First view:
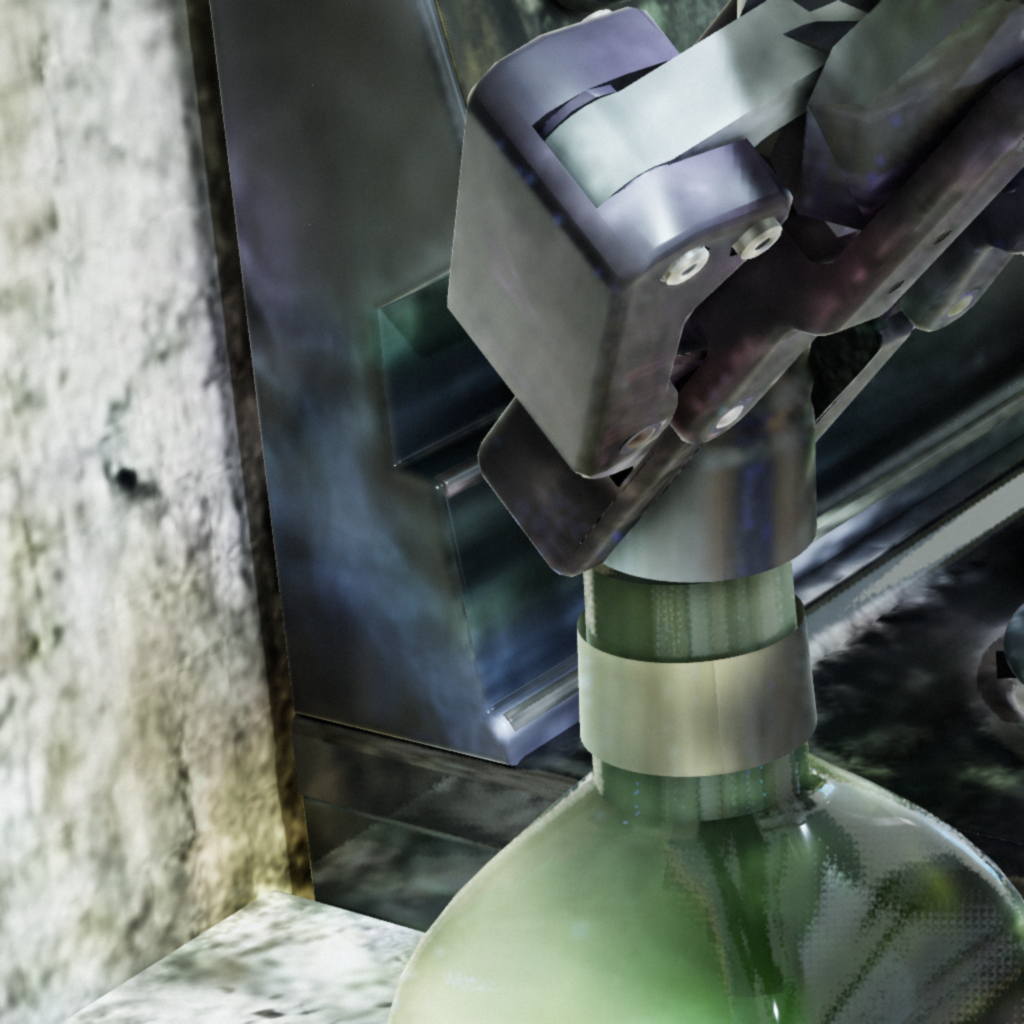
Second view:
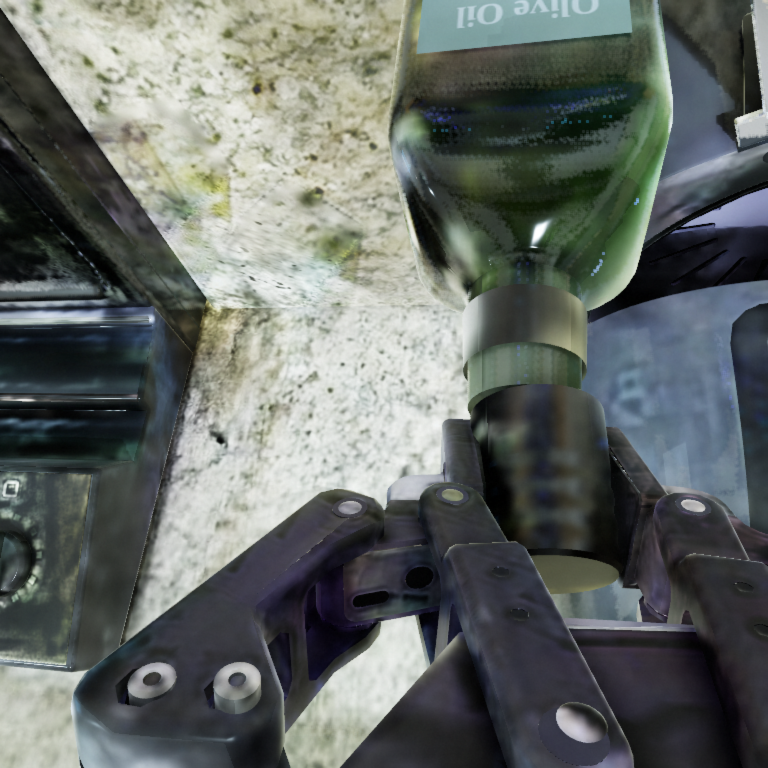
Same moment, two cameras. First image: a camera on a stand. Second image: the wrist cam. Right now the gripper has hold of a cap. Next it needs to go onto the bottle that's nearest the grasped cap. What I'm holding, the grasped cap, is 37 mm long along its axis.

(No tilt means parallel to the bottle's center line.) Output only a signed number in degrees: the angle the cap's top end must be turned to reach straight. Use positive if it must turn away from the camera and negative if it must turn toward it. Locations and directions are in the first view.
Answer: 5
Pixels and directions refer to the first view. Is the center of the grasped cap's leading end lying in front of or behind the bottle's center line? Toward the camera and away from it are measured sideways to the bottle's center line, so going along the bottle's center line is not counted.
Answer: In front
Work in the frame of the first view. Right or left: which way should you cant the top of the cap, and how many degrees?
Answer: Left, 2 degrees
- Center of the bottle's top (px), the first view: (685, 545)
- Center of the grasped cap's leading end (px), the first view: (698, 529)
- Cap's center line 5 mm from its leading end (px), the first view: (697, 494)
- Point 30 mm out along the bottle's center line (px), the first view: (670, 329)
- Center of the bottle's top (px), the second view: (523, 409)
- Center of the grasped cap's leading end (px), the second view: (535, 417)
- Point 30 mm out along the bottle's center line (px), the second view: (523, 530)
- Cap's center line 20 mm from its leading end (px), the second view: (541, 497)
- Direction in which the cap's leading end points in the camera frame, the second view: [0.06, -0.85, 0.52]
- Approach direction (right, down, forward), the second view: [0.09, -0.89, 0.44]
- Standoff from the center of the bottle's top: 4.0 mm
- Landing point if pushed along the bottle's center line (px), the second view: (535, 402)
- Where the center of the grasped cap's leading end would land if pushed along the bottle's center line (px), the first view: (700, 557)
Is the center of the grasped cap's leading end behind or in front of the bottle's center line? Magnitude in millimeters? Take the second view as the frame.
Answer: 4.2 mm in front
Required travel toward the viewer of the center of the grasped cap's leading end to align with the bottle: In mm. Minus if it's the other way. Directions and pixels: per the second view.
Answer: -4.2
